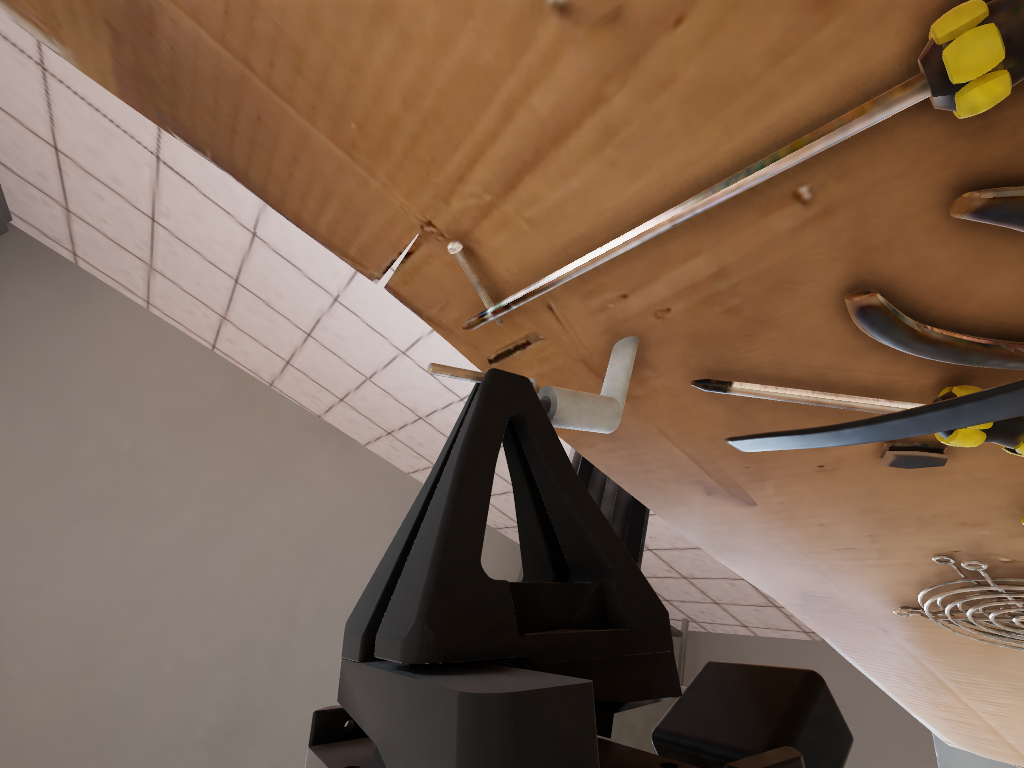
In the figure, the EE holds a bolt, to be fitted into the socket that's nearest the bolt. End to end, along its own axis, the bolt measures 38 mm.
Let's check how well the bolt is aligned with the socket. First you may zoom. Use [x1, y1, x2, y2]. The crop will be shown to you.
[430, 330, 560, 460]
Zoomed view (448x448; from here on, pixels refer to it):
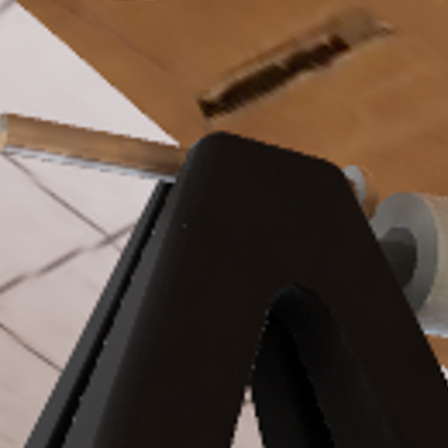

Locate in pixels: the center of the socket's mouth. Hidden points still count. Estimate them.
(395, 259)

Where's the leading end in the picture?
(370, 200)

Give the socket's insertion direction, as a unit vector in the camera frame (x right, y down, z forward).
[0.84, 0.15, 0.53]

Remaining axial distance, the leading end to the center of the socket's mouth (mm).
1.9 mm

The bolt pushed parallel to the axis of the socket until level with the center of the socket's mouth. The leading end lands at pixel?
(387, 203)

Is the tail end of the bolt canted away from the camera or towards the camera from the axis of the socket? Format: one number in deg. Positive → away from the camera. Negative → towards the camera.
0

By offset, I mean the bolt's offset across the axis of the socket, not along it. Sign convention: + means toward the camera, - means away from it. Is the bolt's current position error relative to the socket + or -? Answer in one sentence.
The error is -.

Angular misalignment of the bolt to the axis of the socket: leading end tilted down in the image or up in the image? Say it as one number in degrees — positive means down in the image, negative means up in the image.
0

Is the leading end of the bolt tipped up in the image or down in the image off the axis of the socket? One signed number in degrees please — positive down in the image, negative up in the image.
0
